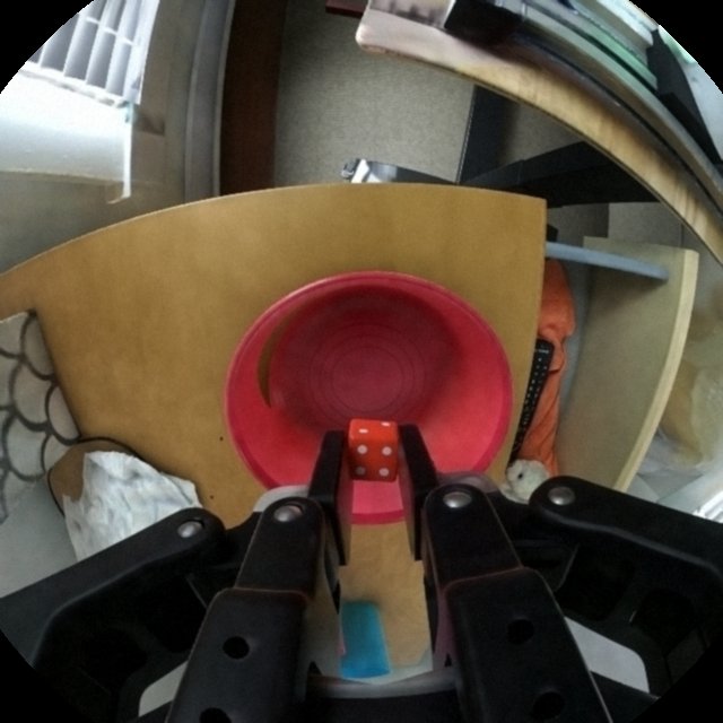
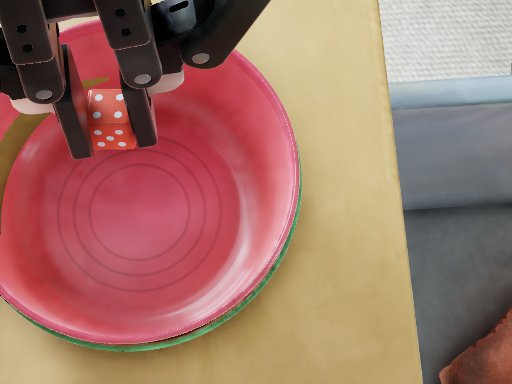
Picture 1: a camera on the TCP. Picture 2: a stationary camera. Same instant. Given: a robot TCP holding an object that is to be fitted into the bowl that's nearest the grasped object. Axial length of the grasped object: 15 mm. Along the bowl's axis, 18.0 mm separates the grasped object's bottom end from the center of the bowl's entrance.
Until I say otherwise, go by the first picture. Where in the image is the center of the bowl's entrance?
[373, 429]
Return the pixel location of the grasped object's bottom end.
[372, 440]
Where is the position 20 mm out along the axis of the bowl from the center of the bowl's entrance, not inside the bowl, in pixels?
[376, 462]
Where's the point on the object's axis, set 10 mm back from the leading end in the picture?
[373, 453]
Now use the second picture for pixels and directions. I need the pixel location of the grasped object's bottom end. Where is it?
[115, 132]
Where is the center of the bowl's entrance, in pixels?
[126, 172]
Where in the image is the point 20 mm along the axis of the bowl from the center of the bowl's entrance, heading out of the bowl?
[120, 152]
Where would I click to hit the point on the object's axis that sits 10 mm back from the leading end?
[111, 115]
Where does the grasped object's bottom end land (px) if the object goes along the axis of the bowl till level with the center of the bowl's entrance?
[121, 150]
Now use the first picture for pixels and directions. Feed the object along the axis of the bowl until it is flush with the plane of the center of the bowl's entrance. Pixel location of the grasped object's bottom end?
[369, 412]
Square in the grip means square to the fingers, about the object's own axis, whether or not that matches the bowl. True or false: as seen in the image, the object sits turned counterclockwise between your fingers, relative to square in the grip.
False
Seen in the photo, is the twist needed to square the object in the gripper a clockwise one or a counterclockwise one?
It's a counterclockwise twist.
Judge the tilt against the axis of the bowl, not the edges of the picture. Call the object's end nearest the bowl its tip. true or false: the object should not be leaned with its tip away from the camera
true
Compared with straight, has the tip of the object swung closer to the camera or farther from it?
farther
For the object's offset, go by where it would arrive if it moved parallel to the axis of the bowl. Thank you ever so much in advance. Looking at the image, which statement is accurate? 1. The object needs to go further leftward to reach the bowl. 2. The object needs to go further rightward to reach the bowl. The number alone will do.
2
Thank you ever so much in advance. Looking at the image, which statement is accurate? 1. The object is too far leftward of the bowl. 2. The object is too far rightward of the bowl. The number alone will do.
1
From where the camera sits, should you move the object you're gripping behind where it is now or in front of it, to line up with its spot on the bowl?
Behind
